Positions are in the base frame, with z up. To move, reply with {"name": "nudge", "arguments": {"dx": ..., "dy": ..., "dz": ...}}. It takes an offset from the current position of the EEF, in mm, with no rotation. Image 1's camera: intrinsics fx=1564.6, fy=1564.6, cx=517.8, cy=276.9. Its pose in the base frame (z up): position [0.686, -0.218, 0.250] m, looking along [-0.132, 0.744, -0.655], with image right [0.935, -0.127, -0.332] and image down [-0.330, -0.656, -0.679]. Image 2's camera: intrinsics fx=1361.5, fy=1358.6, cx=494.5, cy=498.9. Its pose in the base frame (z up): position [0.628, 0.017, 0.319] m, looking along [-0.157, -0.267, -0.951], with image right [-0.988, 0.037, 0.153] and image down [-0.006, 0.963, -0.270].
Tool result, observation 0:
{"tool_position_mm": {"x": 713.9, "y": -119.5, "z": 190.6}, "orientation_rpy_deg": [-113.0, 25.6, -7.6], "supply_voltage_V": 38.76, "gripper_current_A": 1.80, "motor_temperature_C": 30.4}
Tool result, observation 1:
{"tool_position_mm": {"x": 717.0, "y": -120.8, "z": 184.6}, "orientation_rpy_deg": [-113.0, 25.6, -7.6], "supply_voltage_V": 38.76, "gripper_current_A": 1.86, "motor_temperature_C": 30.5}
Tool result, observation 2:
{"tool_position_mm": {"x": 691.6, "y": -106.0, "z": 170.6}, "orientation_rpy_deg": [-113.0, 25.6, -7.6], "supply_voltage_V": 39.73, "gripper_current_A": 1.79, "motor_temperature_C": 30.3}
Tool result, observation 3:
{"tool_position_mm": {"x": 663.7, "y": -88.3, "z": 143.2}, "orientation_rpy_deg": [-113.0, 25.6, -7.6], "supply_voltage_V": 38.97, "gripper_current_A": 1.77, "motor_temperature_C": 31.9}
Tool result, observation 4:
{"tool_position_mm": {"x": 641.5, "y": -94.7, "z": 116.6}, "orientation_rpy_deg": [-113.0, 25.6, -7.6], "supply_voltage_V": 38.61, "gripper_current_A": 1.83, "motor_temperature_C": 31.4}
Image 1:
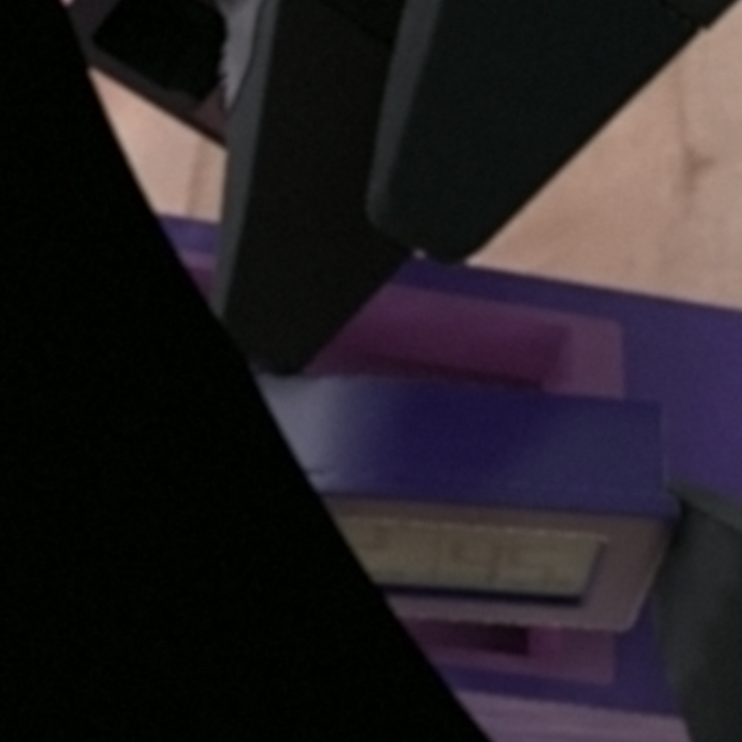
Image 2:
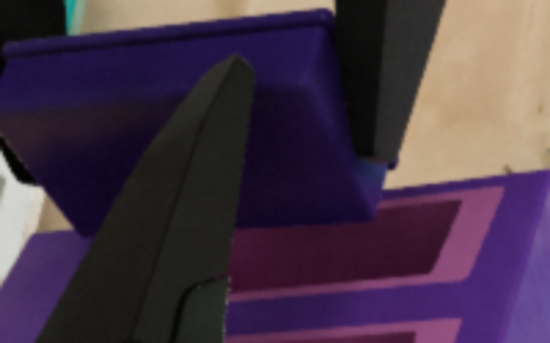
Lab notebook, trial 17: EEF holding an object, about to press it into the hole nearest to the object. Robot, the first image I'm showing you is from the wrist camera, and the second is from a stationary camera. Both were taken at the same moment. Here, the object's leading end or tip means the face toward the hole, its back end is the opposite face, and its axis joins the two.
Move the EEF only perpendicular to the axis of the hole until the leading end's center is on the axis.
{"name": "nudge", "arguments": {"dx": -5.1, "dy": 2.3, "dz": 3.9}}

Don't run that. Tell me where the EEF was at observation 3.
{"x": 663.7, "y": -88.3, "z": 143.2}
